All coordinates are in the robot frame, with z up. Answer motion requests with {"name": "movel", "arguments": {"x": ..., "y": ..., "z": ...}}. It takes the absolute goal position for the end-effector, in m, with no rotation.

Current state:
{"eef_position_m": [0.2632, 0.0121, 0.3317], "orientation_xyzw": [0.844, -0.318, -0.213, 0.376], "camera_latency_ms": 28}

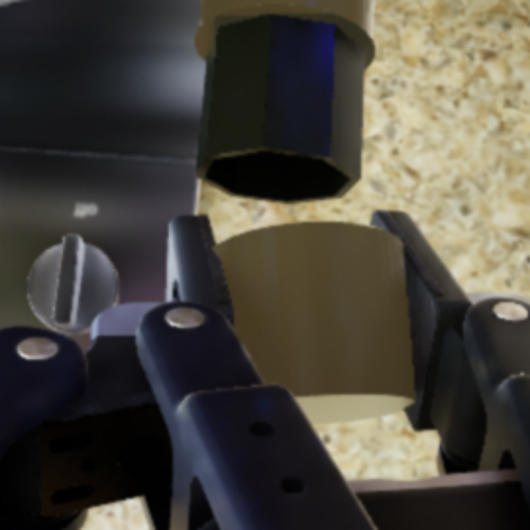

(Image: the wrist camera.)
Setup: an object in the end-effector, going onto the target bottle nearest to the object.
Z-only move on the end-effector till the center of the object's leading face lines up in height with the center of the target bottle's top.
{"name": "movel", "arguments": {"x": 0.2632, "y": 0.0121, "z": 0.3210}}

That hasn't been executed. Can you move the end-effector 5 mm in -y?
{"name": "movel", "arguments": {"x": 0.2632, "y": 0.0071, "z": 0.3317}}

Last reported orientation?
[0.844, -0.318, -0.213, 0.376]
